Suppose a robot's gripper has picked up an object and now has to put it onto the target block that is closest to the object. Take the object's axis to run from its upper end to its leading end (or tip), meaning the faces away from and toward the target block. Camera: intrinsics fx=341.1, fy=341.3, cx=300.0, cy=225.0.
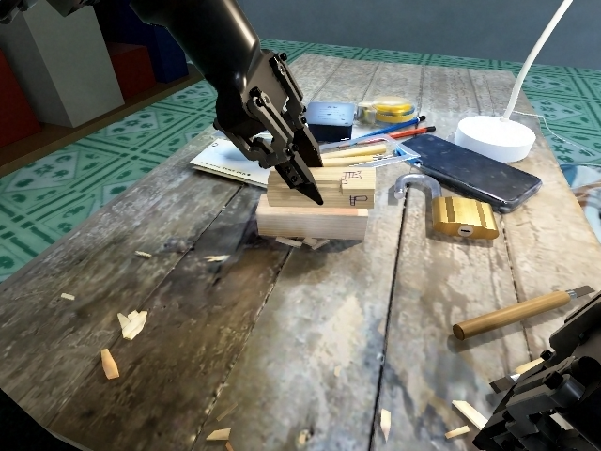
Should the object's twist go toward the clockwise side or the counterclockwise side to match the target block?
counterclockwise
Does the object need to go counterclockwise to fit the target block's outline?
Yes
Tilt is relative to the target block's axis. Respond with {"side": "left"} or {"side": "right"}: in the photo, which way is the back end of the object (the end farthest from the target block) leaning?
{"side": "left"}
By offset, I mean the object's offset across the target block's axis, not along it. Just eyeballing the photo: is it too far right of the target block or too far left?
It's too far right.
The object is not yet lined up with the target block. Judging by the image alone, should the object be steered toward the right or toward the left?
Toward the left
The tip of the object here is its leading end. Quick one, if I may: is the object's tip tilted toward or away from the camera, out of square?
Away
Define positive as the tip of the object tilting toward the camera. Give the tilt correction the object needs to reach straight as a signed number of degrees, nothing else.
6.8
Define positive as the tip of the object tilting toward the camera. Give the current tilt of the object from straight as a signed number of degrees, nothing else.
-6.8
